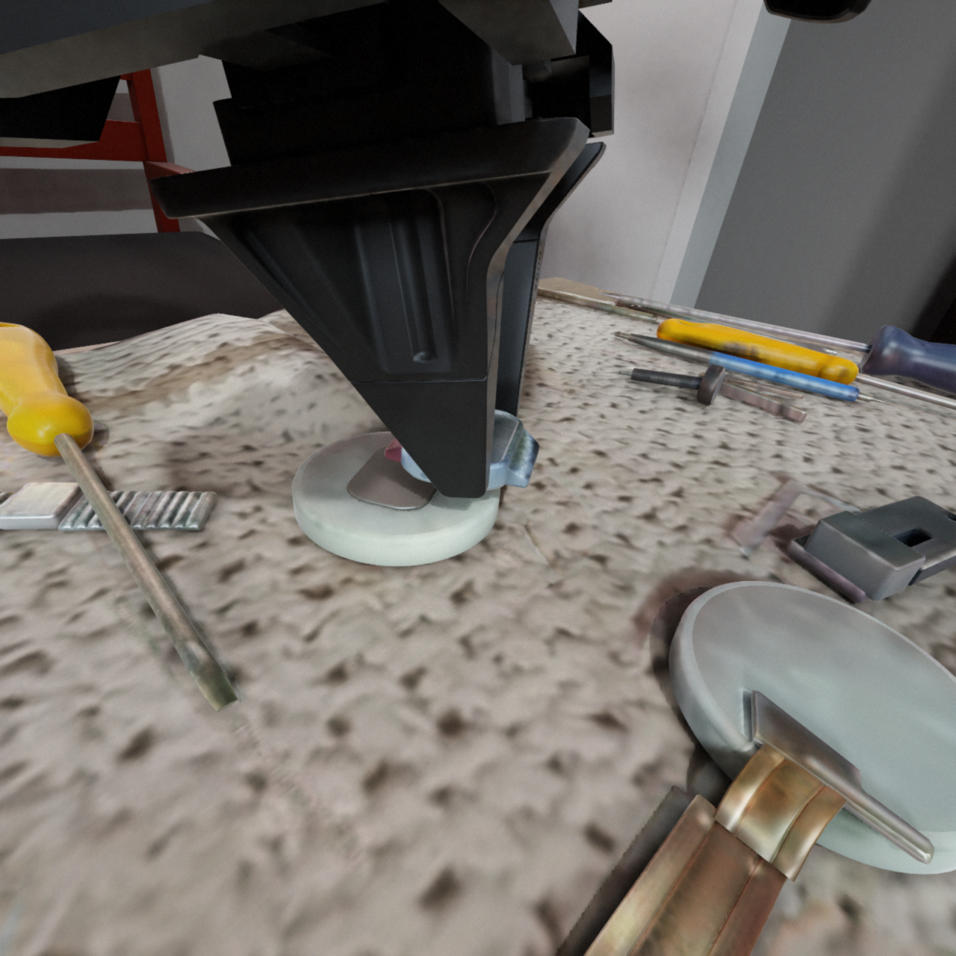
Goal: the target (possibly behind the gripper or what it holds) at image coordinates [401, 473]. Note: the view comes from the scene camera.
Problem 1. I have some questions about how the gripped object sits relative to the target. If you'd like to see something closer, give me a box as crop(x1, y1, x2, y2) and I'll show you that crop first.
crop(240, 340, 590, 690)
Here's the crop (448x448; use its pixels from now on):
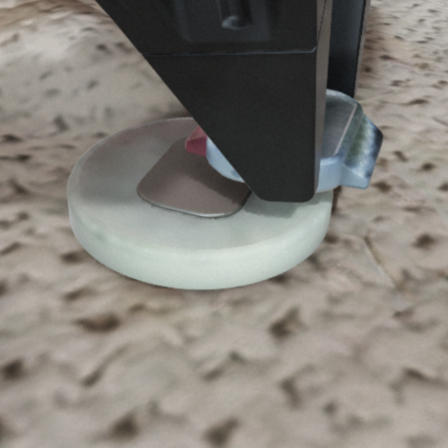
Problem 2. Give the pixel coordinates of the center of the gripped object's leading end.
(287, 147)
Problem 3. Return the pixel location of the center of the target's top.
(206, 171)
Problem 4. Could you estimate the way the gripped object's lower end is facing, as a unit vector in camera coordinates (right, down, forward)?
[-0.09, 0.84, 0.53]
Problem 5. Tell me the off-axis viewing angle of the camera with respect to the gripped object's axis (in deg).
60
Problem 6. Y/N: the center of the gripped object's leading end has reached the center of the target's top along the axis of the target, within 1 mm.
no
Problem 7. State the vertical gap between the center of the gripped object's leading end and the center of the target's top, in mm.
7
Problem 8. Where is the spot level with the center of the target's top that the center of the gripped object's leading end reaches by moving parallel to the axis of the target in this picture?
(284, 175)
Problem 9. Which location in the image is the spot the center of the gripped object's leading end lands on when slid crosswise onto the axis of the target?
(206, 143)
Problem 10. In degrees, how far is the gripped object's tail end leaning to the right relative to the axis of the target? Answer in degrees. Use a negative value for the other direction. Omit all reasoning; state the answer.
0
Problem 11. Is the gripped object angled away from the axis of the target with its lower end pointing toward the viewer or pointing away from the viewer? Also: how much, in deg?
0°
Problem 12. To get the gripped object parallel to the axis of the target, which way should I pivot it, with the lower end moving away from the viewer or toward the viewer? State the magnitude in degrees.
0°
